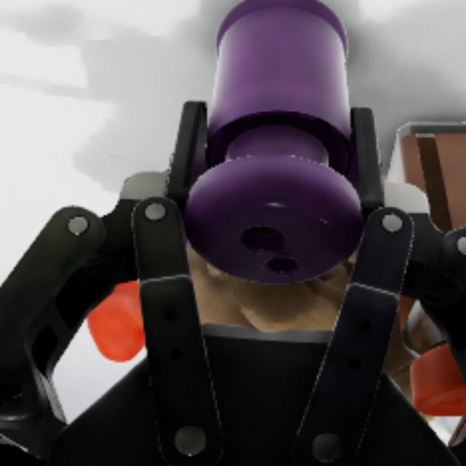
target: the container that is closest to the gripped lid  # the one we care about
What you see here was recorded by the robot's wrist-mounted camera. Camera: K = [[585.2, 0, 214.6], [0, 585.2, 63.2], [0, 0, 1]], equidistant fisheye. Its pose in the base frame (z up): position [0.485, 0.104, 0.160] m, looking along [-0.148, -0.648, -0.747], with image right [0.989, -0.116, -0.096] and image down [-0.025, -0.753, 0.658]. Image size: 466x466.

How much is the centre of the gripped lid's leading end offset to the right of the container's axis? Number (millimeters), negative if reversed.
-0.5
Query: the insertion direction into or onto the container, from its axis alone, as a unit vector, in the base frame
[0.00, 0.00, -1.00]
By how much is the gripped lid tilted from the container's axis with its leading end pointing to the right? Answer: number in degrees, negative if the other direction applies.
1
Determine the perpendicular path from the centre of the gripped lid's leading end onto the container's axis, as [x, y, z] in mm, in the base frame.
[0.4, -2.0, 0.0]
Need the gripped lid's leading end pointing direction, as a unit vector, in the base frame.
[0.02, -0.03, -1.00]
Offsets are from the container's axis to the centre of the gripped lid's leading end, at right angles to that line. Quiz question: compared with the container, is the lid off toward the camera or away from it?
Toward it
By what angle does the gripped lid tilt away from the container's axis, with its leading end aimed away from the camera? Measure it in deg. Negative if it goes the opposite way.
2
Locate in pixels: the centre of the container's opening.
(278, 162)
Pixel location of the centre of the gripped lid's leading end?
(277, 161)
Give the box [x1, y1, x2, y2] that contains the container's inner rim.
[210, 114, 347, 202]
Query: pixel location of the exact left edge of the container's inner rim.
(209, 160)
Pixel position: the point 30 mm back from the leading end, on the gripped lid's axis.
(271, 250)
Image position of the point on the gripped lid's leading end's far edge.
(276, 192)
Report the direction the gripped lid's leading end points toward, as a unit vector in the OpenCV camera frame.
[0.12, -0.63, 0.77]
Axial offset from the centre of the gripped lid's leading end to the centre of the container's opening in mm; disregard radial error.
1.1 mm
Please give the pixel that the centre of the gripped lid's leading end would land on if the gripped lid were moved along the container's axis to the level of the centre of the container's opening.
(277, 157)
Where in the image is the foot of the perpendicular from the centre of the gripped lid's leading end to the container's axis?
(278, 165)
